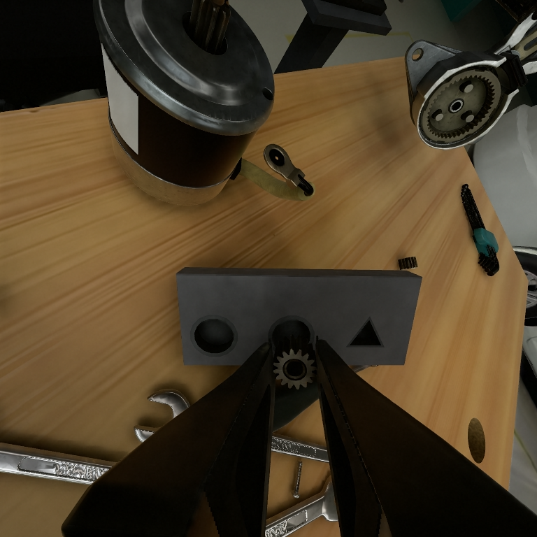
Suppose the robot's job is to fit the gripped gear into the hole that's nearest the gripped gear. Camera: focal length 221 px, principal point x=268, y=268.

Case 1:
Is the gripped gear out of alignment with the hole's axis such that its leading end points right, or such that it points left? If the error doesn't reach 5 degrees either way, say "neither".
Right
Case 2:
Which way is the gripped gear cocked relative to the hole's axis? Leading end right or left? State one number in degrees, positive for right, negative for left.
7
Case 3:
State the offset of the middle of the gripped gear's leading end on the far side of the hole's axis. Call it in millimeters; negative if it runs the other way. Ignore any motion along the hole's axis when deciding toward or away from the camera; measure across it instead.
0
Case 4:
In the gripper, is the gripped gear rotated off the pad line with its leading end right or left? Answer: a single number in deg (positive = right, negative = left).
1
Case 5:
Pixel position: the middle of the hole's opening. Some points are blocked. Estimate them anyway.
x=291, y=336
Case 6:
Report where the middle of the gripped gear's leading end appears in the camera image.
x=294, y=352
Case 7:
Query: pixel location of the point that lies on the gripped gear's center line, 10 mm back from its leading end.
x=294, y=365
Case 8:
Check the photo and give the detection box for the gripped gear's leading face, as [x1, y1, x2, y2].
[275, 334, 314, 370]
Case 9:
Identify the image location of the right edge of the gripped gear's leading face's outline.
x=314, y=349
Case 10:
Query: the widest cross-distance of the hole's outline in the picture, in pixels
39 px
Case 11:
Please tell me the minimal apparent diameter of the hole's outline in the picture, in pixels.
34 px
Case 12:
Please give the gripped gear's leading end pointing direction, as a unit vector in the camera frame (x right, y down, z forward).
[0.12, -0.18, 0.98]
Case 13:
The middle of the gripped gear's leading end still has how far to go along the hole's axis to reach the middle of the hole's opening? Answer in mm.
13 mm
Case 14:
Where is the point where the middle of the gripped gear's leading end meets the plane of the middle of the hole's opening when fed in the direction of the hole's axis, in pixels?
x=291, y=336
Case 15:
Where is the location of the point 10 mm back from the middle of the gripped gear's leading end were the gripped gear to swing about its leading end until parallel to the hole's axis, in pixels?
x=298, y=367
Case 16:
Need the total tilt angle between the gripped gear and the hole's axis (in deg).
10 degrees
